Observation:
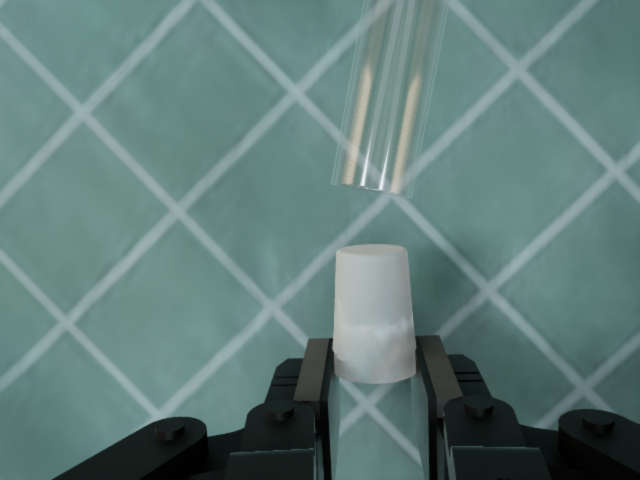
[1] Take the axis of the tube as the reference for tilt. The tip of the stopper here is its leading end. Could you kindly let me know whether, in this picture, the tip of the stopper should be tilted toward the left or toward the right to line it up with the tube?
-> The tip should be tilted toward the right.

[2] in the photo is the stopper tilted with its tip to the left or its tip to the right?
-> left

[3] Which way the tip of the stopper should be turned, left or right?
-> It should be turned to the right.

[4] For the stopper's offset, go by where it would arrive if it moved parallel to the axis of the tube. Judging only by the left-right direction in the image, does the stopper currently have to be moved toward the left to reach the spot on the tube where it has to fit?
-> Yes

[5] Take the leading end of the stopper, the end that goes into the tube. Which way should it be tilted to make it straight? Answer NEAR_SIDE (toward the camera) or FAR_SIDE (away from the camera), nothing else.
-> FAR_SIDE

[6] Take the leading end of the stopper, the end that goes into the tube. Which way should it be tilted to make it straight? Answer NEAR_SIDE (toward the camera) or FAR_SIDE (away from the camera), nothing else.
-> FAR_SIDE
